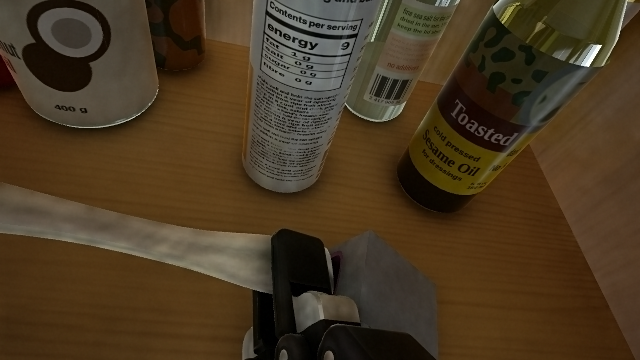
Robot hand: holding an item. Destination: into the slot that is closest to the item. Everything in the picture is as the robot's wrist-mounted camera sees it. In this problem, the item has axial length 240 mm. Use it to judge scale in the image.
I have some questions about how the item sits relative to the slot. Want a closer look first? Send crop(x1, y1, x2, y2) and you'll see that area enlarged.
crop(120, 80, 400, 360)
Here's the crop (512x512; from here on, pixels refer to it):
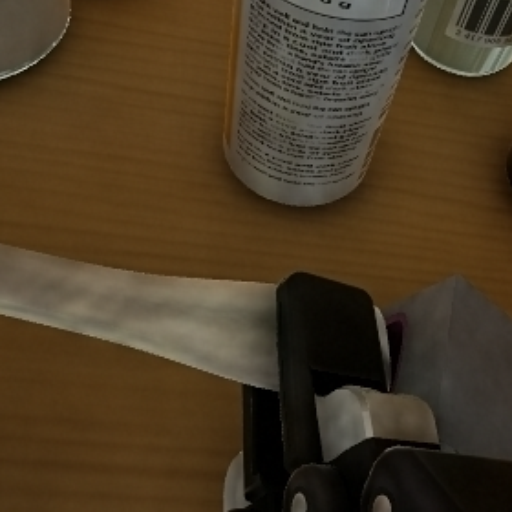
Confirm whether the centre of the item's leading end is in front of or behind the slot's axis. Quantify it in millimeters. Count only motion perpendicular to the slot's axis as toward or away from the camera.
In front, 5.3 mm
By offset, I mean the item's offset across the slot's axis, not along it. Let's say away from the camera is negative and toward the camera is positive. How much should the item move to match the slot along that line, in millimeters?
-5.3 mm
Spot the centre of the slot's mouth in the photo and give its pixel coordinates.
(384, 363)
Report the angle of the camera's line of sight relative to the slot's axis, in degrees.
58.0 degrees
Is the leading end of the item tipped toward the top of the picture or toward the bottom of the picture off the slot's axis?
Up
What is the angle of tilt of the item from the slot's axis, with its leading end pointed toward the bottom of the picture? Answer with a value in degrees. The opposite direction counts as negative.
-20.7
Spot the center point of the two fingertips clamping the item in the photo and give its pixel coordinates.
(305, 302)
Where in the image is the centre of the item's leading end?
(380, 353)
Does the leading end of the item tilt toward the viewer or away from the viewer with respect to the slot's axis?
Away
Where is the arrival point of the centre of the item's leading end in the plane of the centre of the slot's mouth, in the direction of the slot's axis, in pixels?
(397, 366)
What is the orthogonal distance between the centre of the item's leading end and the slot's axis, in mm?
5.5 mm
